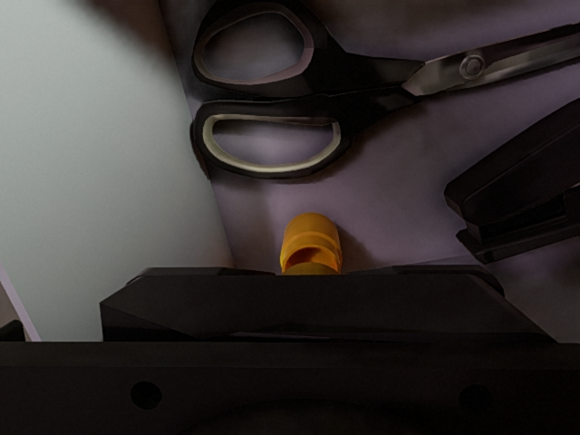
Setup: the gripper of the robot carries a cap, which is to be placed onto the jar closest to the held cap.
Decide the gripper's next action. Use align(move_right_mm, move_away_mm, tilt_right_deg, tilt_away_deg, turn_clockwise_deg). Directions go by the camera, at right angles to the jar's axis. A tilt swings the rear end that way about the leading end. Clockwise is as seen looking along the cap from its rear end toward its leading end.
align(0.1, -0.4, 0, 2, 0)
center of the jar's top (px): (311, 271)
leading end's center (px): (310, 297)
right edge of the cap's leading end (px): (349, 297)
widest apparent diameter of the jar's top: 59 px
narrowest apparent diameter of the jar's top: 52 px
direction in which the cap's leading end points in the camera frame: [0.05, -0.31, 0.95]
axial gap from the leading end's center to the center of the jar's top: 19.8 mm
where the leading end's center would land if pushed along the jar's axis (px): (310, 271)
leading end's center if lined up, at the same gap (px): (311, 296)
